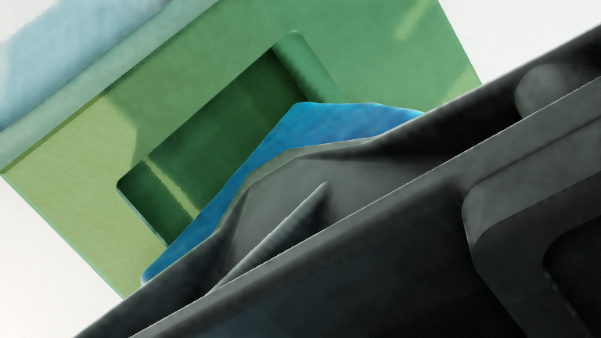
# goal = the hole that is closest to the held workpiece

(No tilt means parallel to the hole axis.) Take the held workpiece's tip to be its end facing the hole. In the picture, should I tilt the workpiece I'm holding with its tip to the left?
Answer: No
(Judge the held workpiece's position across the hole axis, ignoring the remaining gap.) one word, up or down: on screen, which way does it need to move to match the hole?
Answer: up
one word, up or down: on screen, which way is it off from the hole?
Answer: down
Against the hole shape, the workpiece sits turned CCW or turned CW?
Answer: CCW
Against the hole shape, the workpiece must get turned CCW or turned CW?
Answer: CW
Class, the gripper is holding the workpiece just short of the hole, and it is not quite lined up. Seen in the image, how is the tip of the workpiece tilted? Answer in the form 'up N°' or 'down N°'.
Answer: down 6.2°
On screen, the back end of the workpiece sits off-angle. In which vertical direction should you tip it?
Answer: Down
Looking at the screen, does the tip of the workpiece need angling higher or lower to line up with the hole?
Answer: Higher
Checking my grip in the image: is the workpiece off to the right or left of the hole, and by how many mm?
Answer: Left, 3.6 mm
